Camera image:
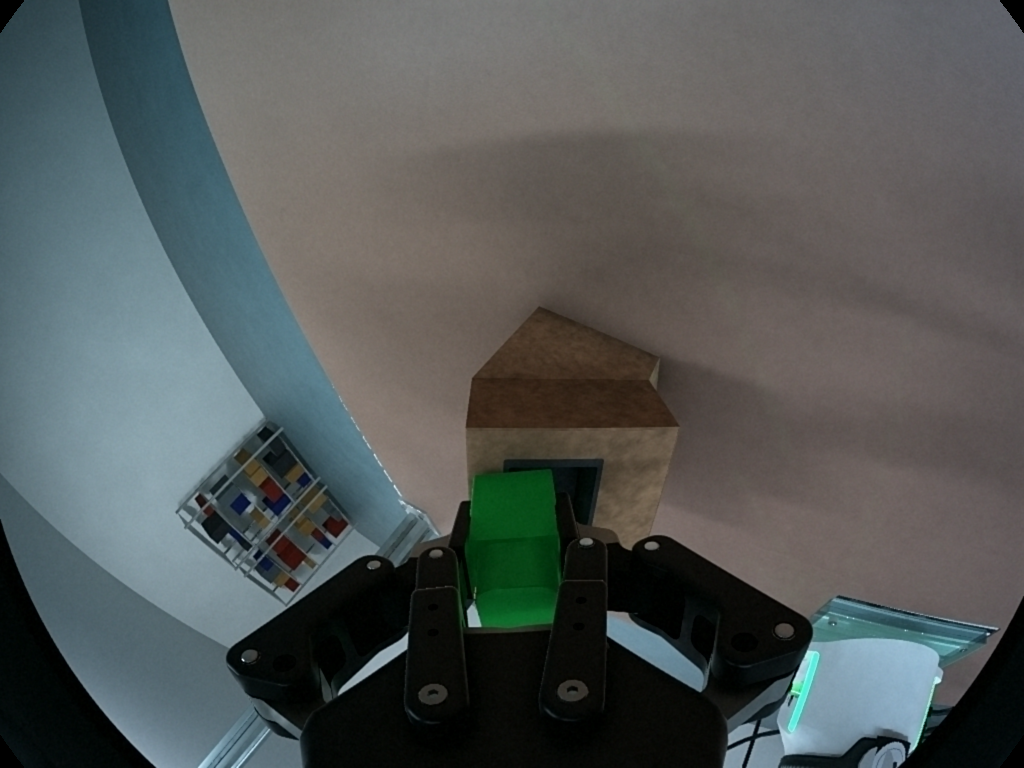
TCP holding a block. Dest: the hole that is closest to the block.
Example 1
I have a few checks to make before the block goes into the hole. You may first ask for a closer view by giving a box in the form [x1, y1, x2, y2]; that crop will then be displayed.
[400, 440, 650, 690]
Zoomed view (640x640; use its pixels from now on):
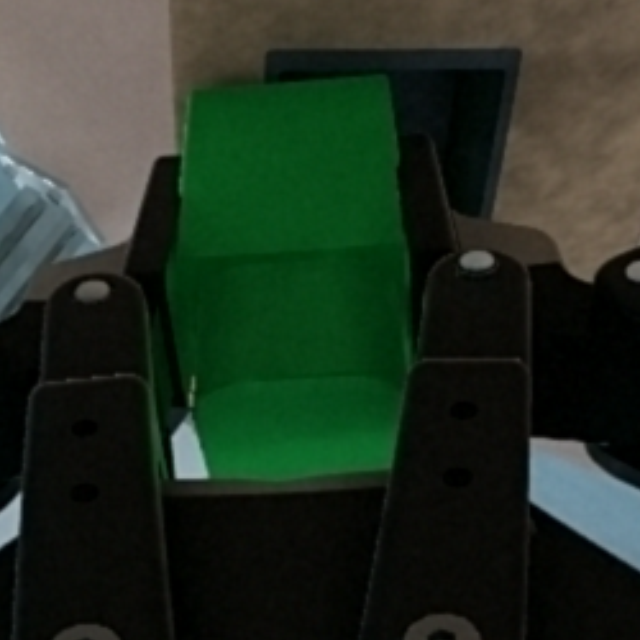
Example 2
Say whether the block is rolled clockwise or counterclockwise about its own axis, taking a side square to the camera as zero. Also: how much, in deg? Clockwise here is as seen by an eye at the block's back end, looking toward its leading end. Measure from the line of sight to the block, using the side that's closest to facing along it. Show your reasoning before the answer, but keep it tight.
Across its leading end, its midline runs from (213, 228) to (394, 214)
Square to the camera, that would run from (213, 224) to (394, 218)
So it's rolled about 3° counterclockwise
=> counterclockwise, 3 deg
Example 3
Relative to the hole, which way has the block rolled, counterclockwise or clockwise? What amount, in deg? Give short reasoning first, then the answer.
Across its leading end, its midline runs from (213, 228) to (394, 214)
Matched to the hole, that would run from (212, 221) to (393, 221)
So it's rolled about 6° counterclockwise
=> counterclockwise, 6 deg
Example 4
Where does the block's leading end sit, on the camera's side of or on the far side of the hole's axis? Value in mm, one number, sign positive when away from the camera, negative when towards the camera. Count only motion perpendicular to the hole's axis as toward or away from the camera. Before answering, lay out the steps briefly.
Leading end at (303, 222), hole at (378, 220)
Gap along the axis ≈ 1.7 mm
Pushed straight in, it lands at (303, 215)
Its miss has a component of 12.4 px towards the camera
Scale that way ≈ 3.92 px/mm
Offset = 12.4 / 3.92 = 3.2 mm
=> -3.2
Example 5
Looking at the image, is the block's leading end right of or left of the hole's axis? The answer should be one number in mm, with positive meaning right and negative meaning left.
-13.1
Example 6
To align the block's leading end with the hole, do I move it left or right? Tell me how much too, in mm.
right, 13.1 mm
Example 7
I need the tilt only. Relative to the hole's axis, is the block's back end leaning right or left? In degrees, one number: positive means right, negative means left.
-1
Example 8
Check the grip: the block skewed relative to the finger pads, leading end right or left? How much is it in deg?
left, 1 deg
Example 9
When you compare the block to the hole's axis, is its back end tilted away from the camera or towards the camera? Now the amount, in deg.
towards, 1 deg
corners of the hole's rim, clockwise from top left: (278, 70), (506, 68), (456, 335), (272, 340)
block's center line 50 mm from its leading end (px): (312, 463)
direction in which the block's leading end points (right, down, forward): [-0.01, -0.43, 0.90]
